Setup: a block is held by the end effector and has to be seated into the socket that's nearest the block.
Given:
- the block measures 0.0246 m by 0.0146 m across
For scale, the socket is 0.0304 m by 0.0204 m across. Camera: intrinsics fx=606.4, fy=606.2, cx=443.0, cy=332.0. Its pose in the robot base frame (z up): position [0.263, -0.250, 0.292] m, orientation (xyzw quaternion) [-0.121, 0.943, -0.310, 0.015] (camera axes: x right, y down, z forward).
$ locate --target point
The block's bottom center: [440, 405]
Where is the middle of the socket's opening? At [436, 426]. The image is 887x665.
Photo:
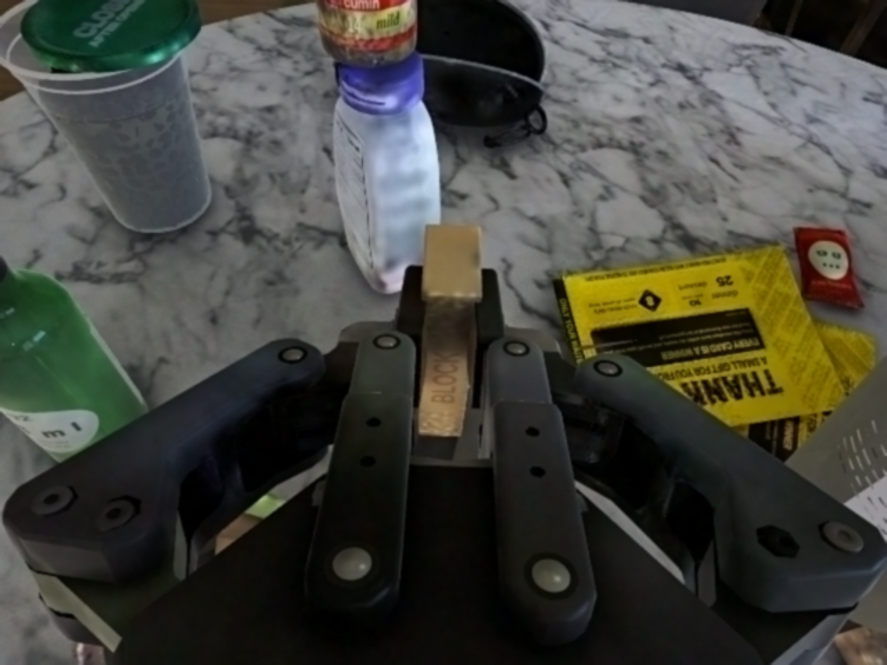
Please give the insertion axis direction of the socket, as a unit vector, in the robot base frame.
[0.00, 0.00, -1.00]
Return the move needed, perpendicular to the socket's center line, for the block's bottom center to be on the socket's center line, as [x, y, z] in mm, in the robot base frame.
[3.4, -13.6, 0.0]
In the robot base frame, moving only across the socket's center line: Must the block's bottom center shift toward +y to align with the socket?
No
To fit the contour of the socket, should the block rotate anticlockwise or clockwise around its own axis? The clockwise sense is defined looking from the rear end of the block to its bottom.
Clockwise
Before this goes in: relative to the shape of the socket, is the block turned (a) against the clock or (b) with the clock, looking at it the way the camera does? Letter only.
a
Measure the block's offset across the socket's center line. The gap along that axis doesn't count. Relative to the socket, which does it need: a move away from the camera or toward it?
away
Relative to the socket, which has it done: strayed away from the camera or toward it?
toward
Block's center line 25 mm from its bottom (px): [443, 366]
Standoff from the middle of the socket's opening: 43.9 mm
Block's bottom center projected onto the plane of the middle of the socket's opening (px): [435, 457]
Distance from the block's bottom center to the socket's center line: 14.1 mm
